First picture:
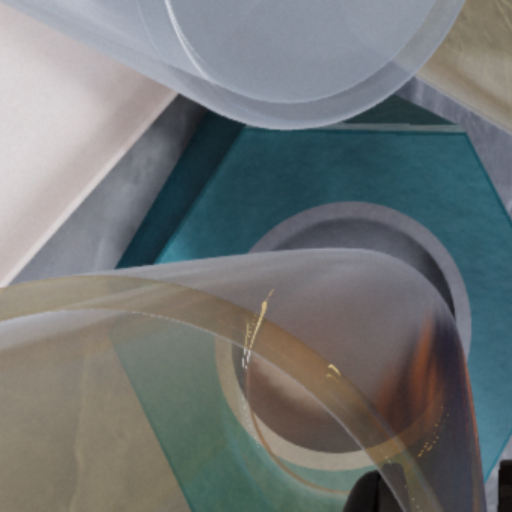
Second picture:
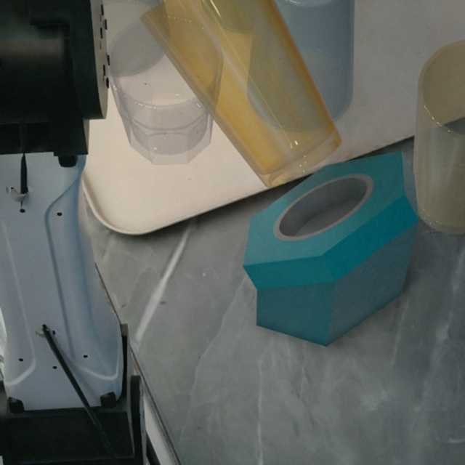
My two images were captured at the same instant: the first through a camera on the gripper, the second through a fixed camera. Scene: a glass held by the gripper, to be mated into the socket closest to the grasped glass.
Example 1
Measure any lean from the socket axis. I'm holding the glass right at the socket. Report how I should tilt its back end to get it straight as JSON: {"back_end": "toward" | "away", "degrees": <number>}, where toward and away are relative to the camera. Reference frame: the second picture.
{"back_end": "toward", "degrees": 13}
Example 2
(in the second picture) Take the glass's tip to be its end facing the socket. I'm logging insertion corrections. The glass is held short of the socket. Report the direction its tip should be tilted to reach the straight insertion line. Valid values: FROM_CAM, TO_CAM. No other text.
FROM_CAM
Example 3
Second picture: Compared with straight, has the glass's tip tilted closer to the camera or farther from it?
Closer to the camera.
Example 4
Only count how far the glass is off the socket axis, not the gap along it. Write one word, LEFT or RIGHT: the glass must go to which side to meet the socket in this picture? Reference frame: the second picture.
LEFT
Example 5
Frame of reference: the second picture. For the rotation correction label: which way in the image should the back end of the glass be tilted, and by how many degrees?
Right, 2°
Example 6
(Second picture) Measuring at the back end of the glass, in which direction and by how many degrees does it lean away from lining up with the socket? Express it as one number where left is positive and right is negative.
+2°
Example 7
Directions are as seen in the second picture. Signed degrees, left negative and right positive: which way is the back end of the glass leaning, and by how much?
-2°
